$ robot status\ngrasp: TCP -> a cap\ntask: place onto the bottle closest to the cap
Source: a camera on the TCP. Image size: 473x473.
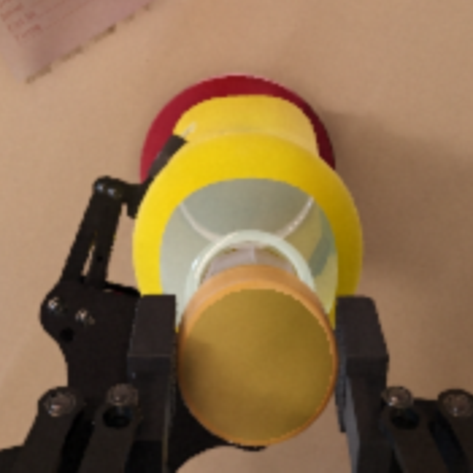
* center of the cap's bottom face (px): [254, 342]
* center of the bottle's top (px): [251, 313]
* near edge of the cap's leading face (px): [249, 263]
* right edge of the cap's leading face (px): [332, 337]
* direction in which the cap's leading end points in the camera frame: [-0.03, 0.08, 1.00]
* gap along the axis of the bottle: 27.9 mm
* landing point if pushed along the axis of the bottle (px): [251, 301]

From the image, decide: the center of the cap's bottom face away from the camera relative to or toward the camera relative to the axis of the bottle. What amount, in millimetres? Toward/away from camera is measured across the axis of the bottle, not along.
2.7 mm toward

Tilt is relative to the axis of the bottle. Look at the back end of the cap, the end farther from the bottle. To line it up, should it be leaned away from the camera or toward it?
Away

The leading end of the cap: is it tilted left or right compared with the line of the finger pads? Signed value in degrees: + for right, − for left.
0

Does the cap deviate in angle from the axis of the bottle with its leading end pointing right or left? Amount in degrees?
1 degree left
